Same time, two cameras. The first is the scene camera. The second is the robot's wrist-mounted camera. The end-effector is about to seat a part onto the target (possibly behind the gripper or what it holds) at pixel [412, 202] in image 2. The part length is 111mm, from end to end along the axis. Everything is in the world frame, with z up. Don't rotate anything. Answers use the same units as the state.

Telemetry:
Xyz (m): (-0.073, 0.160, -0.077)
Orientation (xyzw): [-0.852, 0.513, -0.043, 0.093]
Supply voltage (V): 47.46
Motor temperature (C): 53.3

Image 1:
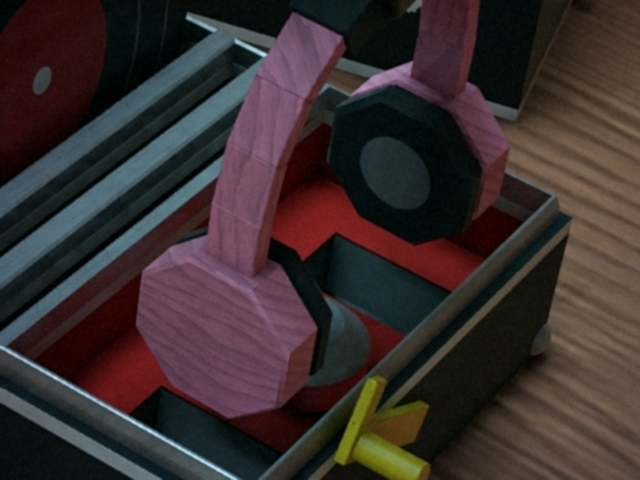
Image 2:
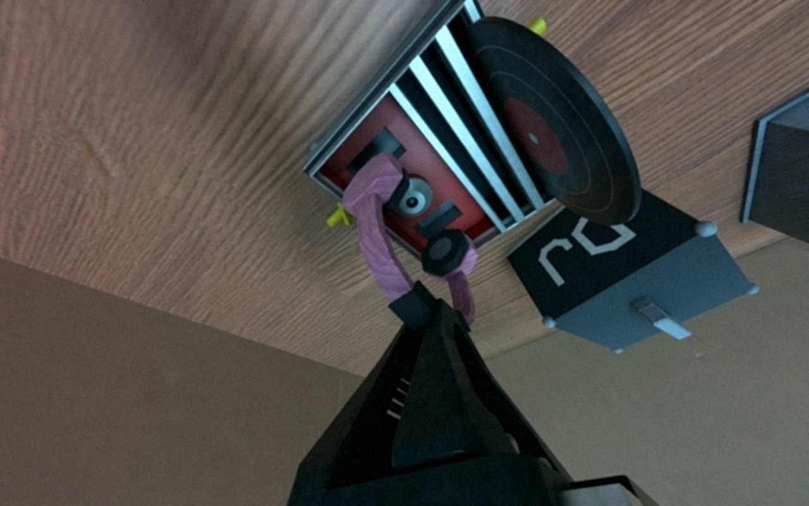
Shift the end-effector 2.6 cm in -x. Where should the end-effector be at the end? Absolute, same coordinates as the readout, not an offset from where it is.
(-0.099, 0.160, -0.077)

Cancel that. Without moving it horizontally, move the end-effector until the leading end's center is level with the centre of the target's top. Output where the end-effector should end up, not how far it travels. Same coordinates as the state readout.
(-0.073, 0.160, -0.086)
